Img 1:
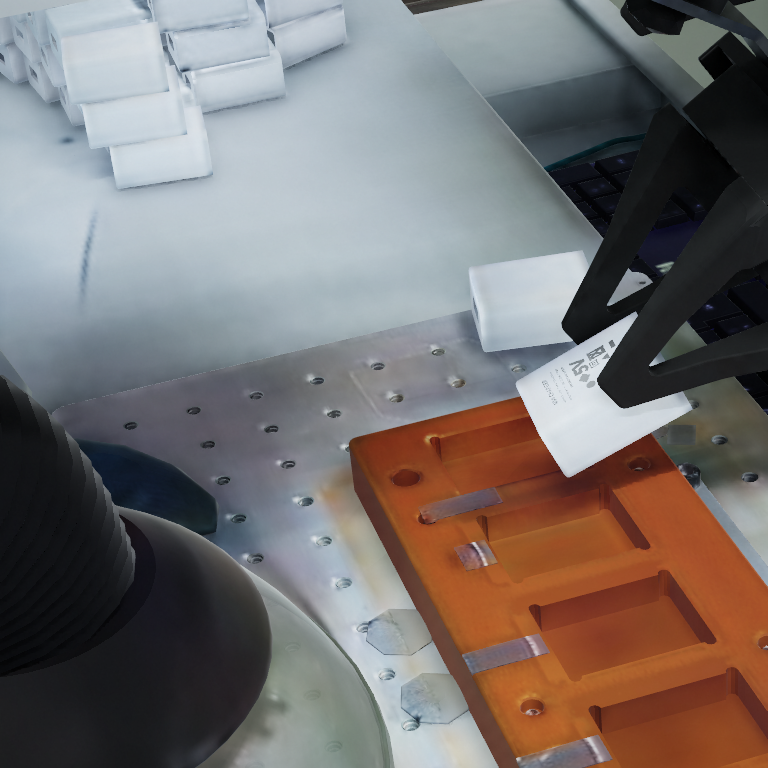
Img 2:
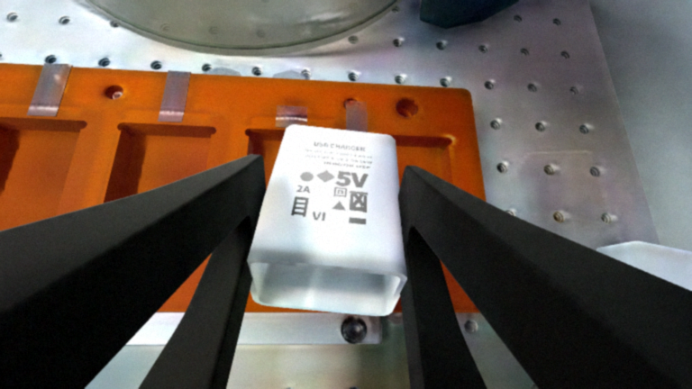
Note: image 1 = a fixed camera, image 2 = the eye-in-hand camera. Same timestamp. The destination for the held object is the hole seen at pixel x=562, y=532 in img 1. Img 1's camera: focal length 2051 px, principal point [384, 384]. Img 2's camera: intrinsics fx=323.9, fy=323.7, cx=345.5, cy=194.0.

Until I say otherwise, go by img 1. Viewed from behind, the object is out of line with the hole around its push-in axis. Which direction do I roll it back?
Counterclockwise
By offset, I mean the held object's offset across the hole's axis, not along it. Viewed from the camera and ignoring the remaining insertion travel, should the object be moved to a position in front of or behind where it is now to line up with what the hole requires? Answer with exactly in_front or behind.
in_front
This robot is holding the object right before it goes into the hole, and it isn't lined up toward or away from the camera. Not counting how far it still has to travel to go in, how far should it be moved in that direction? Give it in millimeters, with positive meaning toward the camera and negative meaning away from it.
+24 mm
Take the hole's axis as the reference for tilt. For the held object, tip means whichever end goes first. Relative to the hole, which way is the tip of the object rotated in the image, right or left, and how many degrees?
Right, 21.6 degrees
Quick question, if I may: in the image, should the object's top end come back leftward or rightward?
It should come back 21.6° rightward.
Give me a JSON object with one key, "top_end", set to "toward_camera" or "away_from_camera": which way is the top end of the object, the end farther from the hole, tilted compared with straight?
{"top_end": "toward_camera"}
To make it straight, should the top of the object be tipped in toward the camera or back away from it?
It should be tipped 7.8 degrees back away from the camera.
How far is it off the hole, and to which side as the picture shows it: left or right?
19 mm to the right
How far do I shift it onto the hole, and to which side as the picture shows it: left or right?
19 mm to the left
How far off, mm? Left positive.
-19 mm
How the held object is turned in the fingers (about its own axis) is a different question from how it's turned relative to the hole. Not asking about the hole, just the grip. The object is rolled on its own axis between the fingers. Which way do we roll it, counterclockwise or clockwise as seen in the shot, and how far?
Counterclockwise, 2.4°
